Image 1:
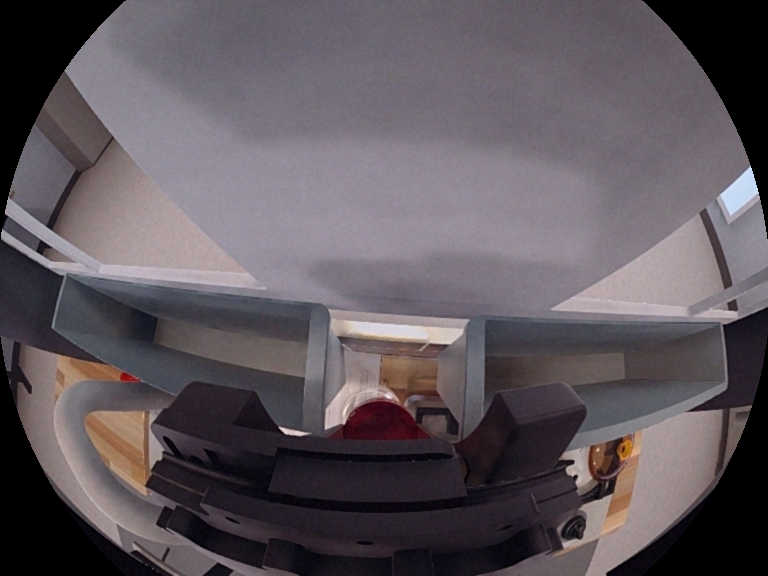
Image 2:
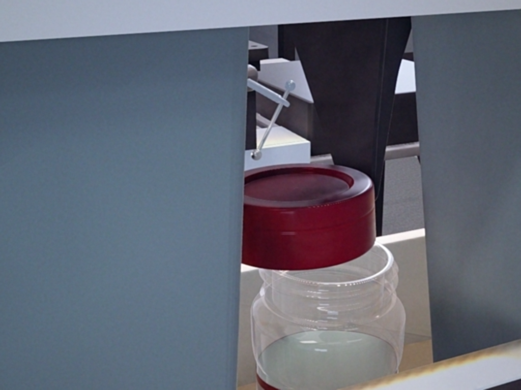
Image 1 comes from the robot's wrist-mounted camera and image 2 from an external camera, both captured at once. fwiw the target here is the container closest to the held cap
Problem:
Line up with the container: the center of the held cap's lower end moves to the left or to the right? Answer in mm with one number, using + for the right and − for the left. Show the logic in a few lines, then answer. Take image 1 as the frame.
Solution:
Leading end at (380, 430), container at (370, 420)
Gap along the axis ≈ 4.1 mm
Pushed straight on, it lands at (380, 429)
Its miss has a component of 10.5 px to the right
Scale that way ≈ 1.56 px/mm
Offset = 10.5 / 1.56 = 6.7 mm
So: -6.7

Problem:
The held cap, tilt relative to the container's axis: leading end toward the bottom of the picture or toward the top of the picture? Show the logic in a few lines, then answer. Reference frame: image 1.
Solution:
Leading end at (380, 430)
10 mm back along its center line: (380, 434)
If it were straight, that would be at (380, 433)
The difference has a component of 0.8 px toward the bottom of the picture
At about 1.58 px/mm, that's 0.8 / 1.58 = 0.5 mm
Its rear end leans asin(0.5 / 10) = 3° that way, so its leading end points toward the top of the picture
So: Up

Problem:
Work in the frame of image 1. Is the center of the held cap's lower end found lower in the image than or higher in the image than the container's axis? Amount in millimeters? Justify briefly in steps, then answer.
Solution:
Leading end at (380, 430), container at (370, 420)
Gap along the axis ≈ 4.1 mm
Pushed straight on, it lands at (380, 429)
Its miss has a component of 9.4 px toward the bottom of the picture
Scale that way ≈ 1.47 px/mm
Offset = 9.4 / 1.47 = 6.4 mm
So: Lower, 6.4 mm
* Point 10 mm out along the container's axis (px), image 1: (369, 422)
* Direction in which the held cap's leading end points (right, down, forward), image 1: [0.00, 0.29, 0.96]
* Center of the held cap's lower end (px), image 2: (296, 239)
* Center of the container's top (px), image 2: (328, 255)
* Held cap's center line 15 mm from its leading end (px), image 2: (294, 189)
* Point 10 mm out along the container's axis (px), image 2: (329, 223)
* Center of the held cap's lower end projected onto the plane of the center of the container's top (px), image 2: (296, 252)

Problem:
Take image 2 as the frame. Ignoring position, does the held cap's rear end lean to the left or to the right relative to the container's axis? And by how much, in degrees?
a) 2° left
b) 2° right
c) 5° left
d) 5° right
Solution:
a

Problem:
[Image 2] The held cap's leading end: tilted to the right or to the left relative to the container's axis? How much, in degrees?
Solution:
Right, 2°

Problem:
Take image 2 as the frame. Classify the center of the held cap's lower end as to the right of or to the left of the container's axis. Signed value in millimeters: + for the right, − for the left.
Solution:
-9.1

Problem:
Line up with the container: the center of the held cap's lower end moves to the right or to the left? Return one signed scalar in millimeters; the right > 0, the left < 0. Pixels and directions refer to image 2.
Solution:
9.1
